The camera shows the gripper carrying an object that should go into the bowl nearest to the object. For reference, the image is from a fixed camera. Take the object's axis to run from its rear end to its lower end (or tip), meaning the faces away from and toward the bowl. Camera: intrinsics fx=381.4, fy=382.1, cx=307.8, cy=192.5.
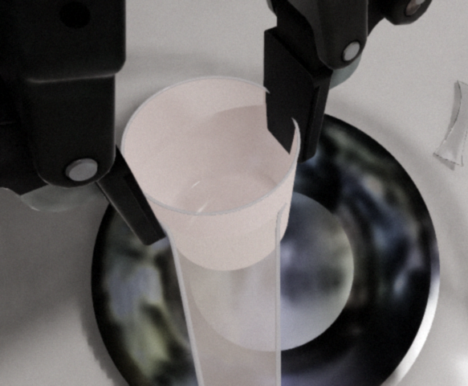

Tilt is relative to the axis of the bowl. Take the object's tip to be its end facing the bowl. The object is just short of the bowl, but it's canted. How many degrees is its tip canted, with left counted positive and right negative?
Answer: +2°
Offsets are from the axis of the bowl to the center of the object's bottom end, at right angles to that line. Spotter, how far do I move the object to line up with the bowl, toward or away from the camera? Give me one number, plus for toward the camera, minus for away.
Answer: +13.0 mm
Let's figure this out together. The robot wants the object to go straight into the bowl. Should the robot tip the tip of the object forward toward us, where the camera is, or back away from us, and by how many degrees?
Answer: Back away from us, 7 degrees.
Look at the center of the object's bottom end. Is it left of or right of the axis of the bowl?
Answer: left
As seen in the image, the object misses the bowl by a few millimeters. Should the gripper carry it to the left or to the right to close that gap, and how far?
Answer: To the right, 13.3 mm
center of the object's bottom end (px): x=230, y=217
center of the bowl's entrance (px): x=271, y=245
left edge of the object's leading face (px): x=172, y=228
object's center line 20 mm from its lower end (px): x=224, y=190
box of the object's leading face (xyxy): [172, 170, 286, 271]
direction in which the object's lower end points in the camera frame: [-0.08, 0.51, 0.86]
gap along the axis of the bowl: 4.5 mm
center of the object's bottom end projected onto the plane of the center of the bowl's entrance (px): x=231, y=221
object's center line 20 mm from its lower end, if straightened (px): x=223, y=196
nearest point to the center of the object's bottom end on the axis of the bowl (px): x=271, y=241
